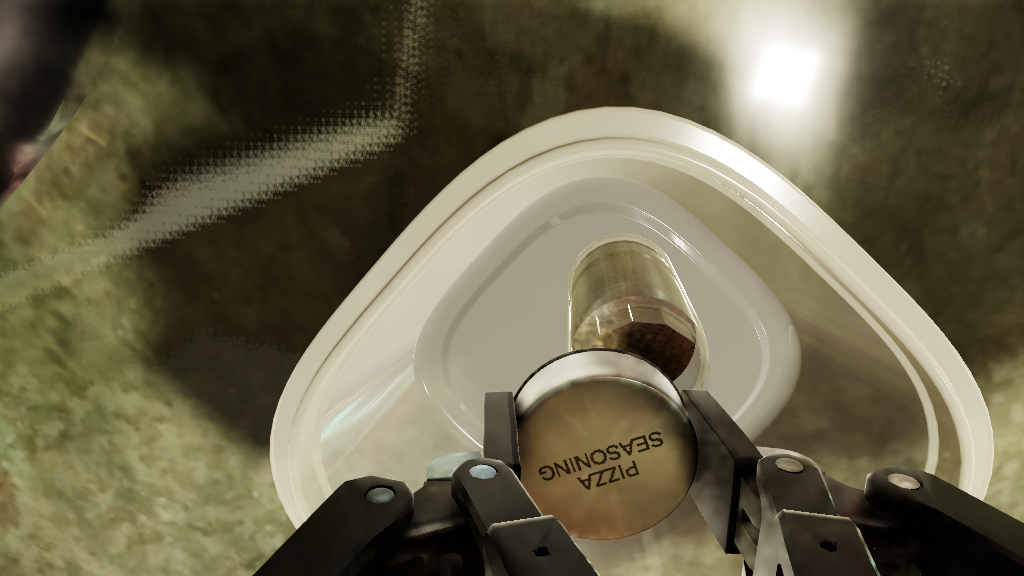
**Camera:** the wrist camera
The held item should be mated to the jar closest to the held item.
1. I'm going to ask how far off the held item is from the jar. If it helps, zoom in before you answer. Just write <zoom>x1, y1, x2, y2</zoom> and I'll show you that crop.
<zoom>410, 196, 790, 576</zoom>
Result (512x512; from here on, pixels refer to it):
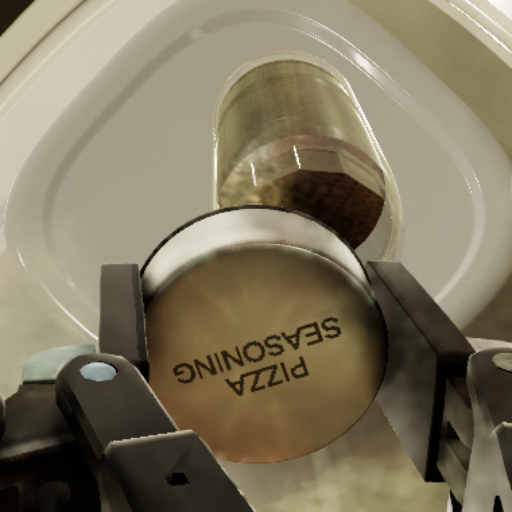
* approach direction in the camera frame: [0.09, -0.33, 0.94]
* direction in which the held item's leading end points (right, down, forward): [0.01, -0.31, 0.95]
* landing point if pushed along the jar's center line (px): [247, 257]
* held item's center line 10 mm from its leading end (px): [257, 344]
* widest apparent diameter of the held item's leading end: 244 px
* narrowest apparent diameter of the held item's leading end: 214 px

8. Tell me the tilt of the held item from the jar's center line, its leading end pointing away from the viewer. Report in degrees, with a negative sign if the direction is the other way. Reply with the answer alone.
1

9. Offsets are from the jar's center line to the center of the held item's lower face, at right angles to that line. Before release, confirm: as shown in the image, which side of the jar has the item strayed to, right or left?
Left

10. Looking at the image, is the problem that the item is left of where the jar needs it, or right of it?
It's left of it.
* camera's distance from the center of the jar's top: 18.7 cm
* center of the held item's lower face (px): [250, 314]
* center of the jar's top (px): [311, 247]
